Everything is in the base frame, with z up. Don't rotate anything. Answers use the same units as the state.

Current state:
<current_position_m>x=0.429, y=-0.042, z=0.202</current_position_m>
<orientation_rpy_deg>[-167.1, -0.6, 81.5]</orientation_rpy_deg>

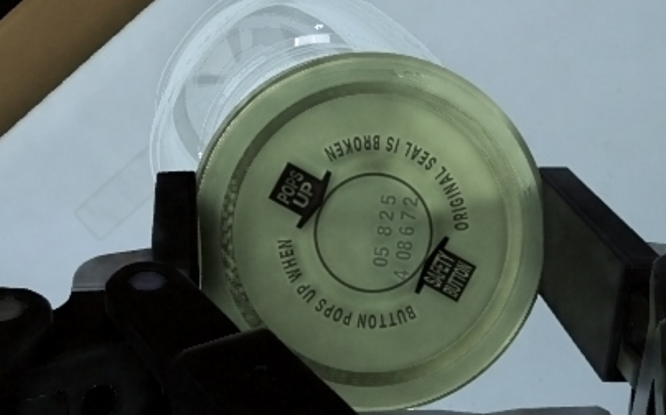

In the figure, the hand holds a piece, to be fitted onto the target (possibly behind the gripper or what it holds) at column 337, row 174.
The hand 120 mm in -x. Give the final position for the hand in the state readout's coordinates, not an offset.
x=0.309, y=-0.042, z=0.202
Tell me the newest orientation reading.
[-167.1, -0.6, 81.5]
